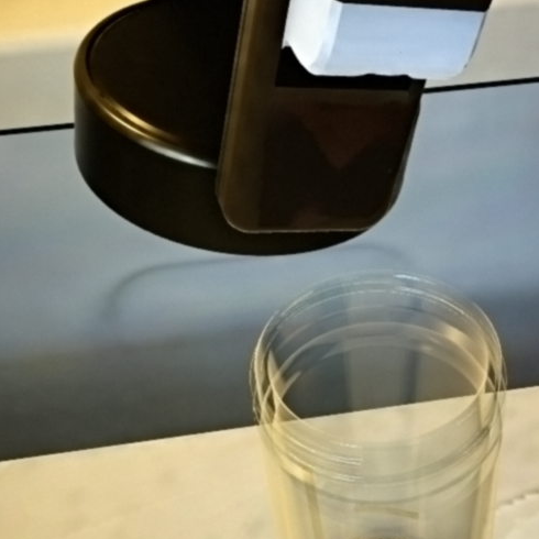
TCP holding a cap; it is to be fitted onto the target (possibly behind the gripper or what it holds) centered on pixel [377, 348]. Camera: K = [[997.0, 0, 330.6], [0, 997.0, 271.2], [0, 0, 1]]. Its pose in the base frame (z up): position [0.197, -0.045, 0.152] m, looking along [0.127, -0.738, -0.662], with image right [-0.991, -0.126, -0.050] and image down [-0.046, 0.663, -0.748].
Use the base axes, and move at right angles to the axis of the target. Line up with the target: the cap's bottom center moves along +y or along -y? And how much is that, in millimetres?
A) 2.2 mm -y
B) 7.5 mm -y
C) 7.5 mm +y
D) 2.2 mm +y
A
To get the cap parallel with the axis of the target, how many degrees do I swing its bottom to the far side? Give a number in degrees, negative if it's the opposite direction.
1
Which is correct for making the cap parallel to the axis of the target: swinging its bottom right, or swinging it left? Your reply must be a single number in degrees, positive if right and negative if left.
12
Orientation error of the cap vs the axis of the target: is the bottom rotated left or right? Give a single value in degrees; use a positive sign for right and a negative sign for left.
-12
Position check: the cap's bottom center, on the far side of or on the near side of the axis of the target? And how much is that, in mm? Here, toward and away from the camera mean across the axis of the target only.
Far side, 1.5 mm
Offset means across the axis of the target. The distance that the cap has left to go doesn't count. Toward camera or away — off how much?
1.5 mm away from the camera.
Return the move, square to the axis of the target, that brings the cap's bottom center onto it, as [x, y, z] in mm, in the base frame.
[-19.6, -2.2, 0.0]
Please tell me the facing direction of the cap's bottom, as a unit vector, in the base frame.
[0.19, 0.05, -0.98]
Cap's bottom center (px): (242, 151)
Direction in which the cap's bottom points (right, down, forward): [-0.15, 0.76, 0.63]
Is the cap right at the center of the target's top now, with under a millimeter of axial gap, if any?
No
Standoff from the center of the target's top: 43.9 mm
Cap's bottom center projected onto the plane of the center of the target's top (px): (268, 351)
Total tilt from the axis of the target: 12°
